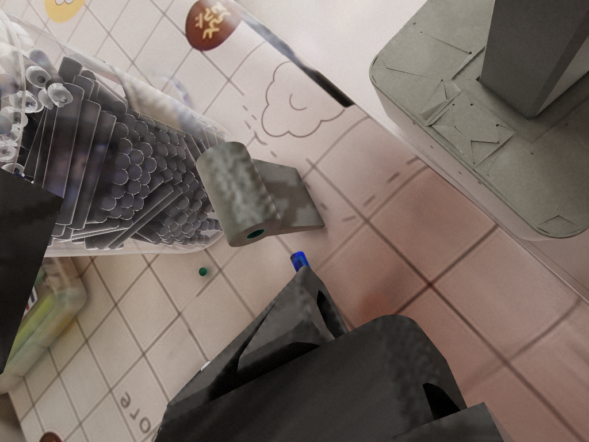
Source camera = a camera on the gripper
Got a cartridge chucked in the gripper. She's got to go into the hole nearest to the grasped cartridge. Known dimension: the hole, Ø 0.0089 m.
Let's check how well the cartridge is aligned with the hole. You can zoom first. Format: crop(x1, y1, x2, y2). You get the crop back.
crop(200, 190, 310, 300)
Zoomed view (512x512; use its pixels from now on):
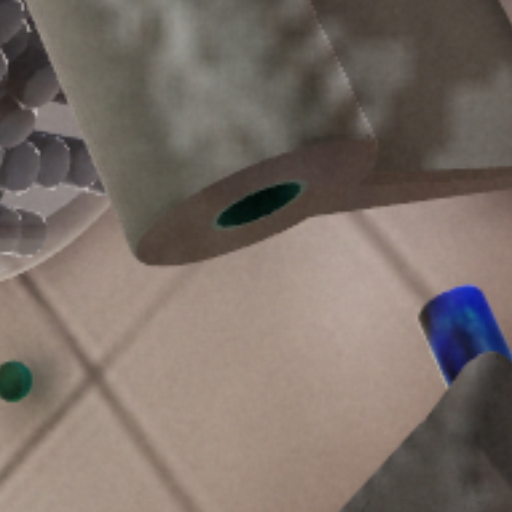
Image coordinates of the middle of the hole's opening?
x=259, y=205
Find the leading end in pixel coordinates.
x=447, y=300
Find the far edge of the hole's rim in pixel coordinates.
x=266, y=215
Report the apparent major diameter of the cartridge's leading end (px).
71 px
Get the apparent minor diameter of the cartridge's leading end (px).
23 px
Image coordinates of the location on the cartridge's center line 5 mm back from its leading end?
x=466, y=342
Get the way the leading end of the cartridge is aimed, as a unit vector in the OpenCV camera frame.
[-0.40, -0.82, 0.41]
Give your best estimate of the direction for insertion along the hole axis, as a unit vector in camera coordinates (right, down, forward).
[-0.42, -0.87, 0.27]
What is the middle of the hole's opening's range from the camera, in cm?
15.6 cm
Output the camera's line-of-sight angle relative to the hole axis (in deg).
74°
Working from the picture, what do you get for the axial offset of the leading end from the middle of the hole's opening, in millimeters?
15.1 mm
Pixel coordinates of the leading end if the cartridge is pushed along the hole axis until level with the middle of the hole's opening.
x=386, y=173
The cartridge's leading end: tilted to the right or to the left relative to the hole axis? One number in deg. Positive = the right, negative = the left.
1
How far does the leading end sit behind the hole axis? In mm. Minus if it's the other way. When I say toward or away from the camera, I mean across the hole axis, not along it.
9.3
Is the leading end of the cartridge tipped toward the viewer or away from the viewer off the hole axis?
Away
